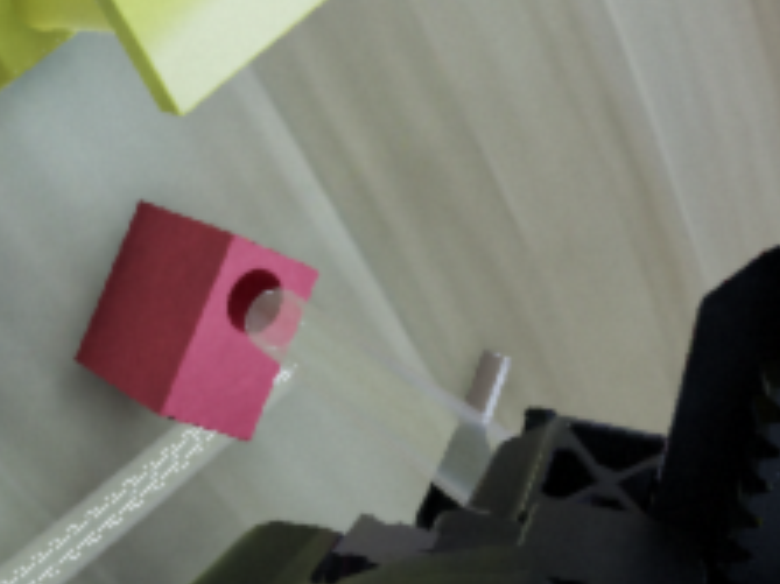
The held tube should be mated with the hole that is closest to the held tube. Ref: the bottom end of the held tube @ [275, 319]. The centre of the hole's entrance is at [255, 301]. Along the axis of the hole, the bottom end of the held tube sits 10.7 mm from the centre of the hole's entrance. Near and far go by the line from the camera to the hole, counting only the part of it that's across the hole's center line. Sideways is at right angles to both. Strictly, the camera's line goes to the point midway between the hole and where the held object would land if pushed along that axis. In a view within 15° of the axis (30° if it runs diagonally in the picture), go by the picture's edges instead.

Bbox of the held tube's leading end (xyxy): [245, 288, 305, 350]
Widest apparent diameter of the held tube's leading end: 65 px
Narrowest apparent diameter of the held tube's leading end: 58 px
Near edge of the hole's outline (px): [230, 290]
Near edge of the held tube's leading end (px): [248, 307]
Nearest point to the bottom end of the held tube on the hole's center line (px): [281, 313]
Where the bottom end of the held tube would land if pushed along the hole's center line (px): [249, 308]
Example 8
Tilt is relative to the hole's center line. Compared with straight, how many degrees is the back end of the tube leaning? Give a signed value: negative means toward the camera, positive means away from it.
-13.8°
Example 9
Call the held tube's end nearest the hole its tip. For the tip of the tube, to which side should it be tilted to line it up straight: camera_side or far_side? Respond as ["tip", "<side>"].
["tip", "camera_side"]
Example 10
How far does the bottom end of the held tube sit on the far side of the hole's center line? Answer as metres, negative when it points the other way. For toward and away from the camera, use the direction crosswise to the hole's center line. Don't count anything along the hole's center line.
-0.0009
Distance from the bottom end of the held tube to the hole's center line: 0.0022 m
